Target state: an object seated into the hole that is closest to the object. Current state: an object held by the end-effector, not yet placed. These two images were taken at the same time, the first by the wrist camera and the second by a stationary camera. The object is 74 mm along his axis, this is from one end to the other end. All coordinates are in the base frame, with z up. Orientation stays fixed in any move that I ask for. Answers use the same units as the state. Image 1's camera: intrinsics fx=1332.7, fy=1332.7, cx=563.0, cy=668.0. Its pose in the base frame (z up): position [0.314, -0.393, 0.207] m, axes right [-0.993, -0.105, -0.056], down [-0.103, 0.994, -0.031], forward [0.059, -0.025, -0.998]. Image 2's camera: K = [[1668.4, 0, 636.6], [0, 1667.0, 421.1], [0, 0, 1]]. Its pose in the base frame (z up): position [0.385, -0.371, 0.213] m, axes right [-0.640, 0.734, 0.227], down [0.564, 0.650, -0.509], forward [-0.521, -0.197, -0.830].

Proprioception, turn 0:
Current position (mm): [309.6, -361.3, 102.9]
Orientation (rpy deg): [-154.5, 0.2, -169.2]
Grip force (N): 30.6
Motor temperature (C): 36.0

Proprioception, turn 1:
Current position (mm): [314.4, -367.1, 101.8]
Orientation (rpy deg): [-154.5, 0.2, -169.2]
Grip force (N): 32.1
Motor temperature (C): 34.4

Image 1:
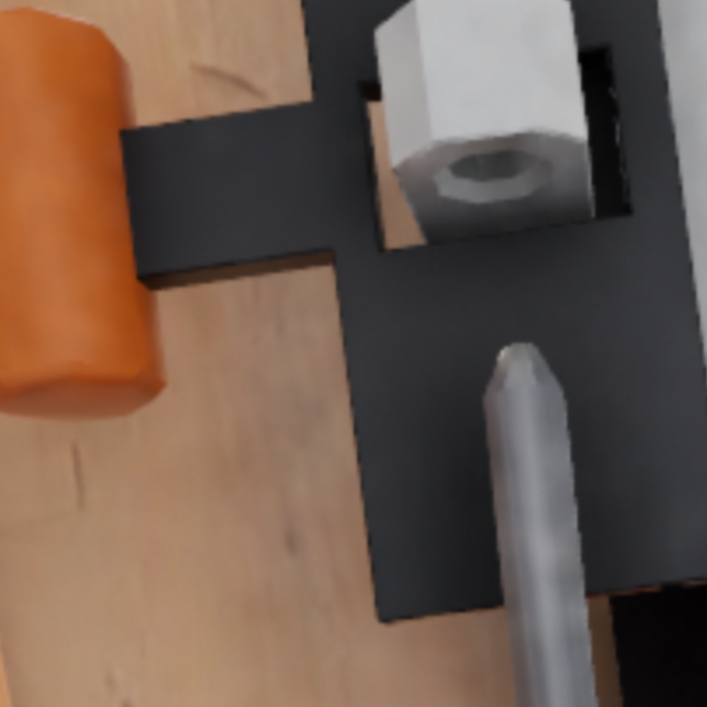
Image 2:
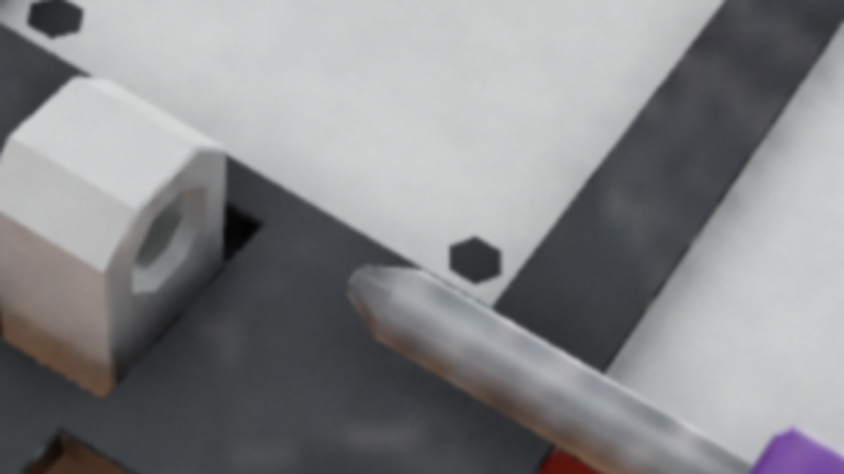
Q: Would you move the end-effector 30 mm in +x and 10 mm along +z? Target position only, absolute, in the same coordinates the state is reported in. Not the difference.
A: [344.4, -367.1, 111.8]
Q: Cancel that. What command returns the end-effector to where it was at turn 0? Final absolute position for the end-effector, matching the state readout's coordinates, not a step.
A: [309.6, -361.3, 102.9]
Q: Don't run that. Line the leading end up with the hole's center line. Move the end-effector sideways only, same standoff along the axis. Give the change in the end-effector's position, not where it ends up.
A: [0.6, 0.1, -8.2]
